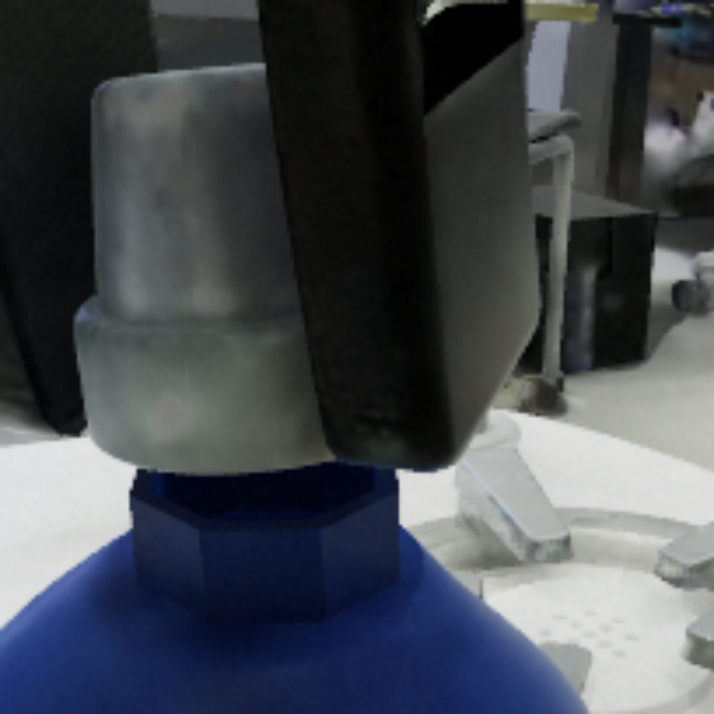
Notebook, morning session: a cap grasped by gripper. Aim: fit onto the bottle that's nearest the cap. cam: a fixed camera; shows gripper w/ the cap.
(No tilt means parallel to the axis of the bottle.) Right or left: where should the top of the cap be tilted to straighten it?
right

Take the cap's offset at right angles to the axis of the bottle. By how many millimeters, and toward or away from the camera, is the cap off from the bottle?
1.7 mm away from the camera.

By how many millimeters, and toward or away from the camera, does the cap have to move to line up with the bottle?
1.7 mm toward the camera.

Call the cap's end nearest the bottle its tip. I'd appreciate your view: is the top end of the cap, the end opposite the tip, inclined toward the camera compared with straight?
No

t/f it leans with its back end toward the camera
false

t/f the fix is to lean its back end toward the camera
true
